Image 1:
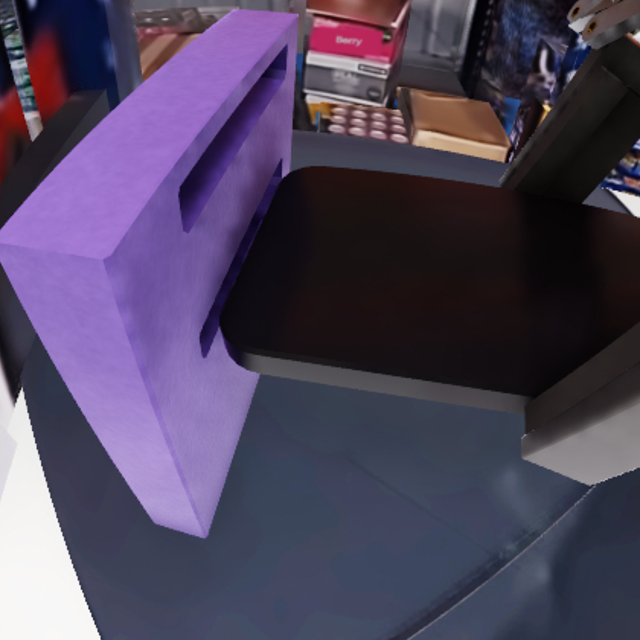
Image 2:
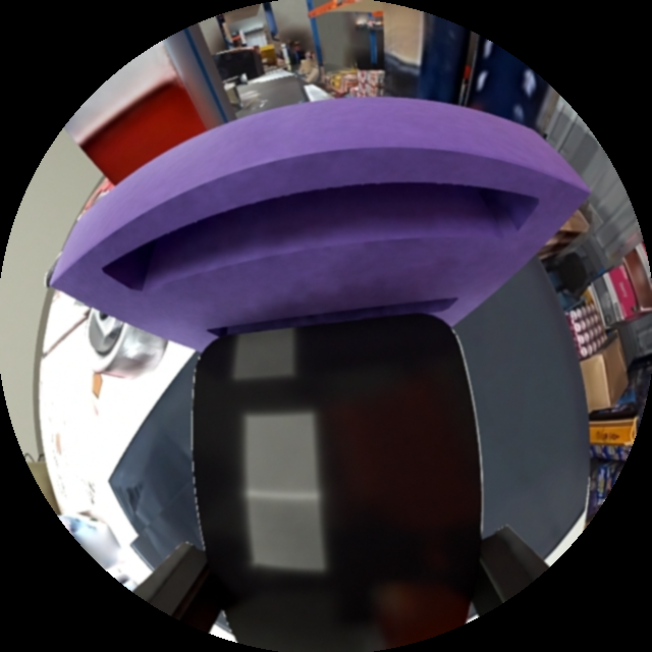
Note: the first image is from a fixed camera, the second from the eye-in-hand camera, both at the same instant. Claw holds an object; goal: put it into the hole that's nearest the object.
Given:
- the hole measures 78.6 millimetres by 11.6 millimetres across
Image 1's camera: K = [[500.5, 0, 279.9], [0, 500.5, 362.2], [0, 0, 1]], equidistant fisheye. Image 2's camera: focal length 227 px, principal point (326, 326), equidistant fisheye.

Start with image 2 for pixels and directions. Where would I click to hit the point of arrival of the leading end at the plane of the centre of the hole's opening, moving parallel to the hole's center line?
(319, 319)

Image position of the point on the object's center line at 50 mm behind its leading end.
(333, 509)

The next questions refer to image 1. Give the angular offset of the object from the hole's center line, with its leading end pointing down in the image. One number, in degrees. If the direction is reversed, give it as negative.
5.1

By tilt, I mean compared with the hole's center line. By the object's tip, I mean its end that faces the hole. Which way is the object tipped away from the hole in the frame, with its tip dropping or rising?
dropping

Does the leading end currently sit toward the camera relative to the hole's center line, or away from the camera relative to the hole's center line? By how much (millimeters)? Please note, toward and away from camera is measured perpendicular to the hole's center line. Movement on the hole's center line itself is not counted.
toward, 3.1 mm

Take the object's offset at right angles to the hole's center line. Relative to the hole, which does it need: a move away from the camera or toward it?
away

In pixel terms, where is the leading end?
(254, 247)

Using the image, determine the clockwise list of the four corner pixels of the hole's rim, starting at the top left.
(282, 155), (281, 183), (203, 364), (198, 335)

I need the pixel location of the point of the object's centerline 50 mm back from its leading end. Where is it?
(438, 269)

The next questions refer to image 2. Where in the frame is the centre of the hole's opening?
(329, 319)

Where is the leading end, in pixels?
(319, 328)

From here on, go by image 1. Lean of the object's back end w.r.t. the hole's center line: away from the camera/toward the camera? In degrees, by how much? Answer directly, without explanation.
toward, 5.1°

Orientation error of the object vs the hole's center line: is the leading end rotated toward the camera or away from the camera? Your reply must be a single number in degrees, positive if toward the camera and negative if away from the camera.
-5.1

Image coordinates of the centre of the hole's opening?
(248, 242)

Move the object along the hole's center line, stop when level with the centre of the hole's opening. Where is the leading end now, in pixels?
(245, 245)

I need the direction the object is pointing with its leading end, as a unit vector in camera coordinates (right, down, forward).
[-0.96, -0.15, 0.22]

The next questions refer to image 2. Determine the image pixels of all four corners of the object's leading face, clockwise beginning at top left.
(213, 333), (431, 307), (423, 322), (228, 344)

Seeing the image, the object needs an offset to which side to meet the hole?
The right
